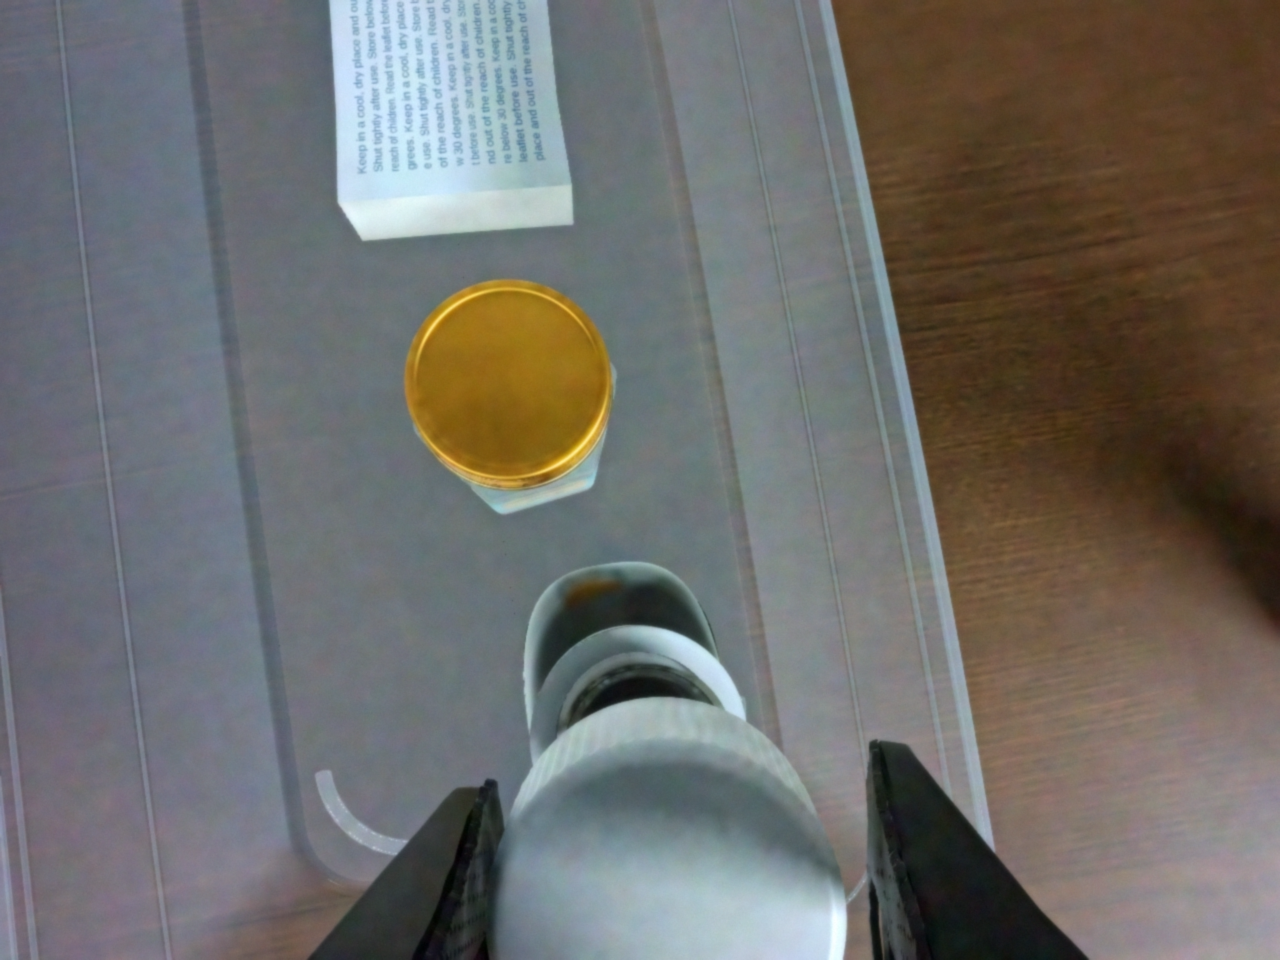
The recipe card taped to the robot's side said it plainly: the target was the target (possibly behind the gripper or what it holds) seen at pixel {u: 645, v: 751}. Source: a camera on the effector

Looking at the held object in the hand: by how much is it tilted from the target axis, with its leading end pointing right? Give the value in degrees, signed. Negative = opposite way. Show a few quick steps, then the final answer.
Leading end at (662, 852)
10 mm back along its center line: (664, 894)
If it were straight, that would be at (671, 879)
The difference has a component of 7.3 px left
At about 11.54 px/mm, that's 7.3 / 11.54 = 0.6 mm
Its back end leans asin(0.6 / 10) = 3° that way, so its leading end points right
Final answer: 3
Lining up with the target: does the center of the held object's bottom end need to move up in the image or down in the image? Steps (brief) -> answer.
Leading end at (662, 852), target at (645, 751)
Gap along the axis ≈ 25.6 mm
Pushed straight on, it lands at (645, 801)
Its miss has a component of 49.9 px down in the image
Scale that way ≈ 8.45 px/mm
Offset = 49.9 / 8.45 = 5.9 mm
Final answer: Up
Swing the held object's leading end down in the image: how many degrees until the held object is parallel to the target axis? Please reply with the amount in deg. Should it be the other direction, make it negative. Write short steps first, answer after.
Leading end at (662, 852)
10 mm back along its center line: (664, 894)
If it were straight, that would be at (671, 879)
The difference has a component of 14.7 px down in the image
At about 12.08 px/mm, that's 14.7 / 12.08 = 1.2 mm
Its back end leans asin(1.2 / 10) = 7° that way, so its leading end points up in the image
Final answer: 7
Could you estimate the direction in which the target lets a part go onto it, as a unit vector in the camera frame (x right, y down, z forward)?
[-0.06, 0.13, 0.99]
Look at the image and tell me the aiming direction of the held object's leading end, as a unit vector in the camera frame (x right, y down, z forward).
[0.01, 0.01, 1.00]
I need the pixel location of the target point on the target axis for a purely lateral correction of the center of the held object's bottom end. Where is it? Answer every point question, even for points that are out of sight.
(662, 788)
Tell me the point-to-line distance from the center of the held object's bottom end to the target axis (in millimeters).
5.9
